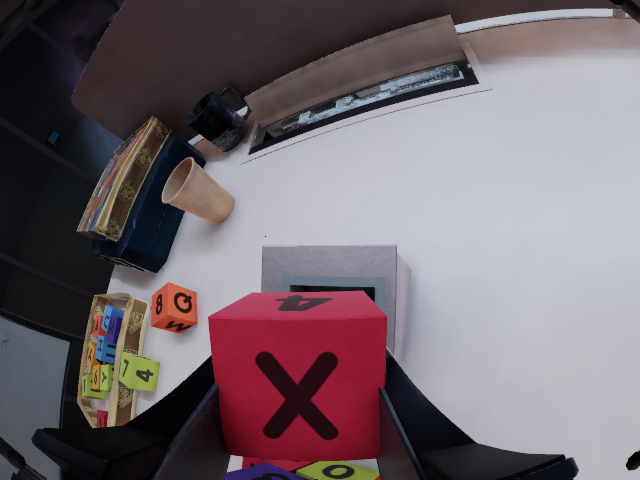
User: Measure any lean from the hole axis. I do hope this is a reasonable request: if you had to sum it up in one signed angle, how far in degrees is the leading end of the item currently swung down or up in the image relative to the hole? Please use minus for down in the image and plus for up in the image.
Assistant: +5°

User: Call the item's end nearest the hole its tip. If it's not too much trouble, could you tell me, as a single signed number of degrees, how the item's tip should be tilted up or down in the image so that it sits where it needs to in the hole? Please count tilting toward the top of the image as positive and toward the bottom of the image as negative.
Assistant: -5°

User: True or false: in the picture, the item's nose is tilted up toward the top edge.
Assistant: True

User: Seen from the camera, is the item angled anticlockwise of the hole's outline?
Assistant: Yes

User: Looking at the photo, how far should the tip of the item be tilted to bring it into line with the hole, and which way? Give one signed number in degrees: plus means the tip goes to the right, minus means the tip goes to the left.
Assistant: 13°

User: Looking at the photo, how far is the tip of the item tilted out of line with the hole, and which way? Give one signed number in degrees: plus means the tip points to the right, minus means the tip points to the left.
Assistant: -13°

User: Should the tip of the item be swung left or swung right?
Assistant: It should be swung right.
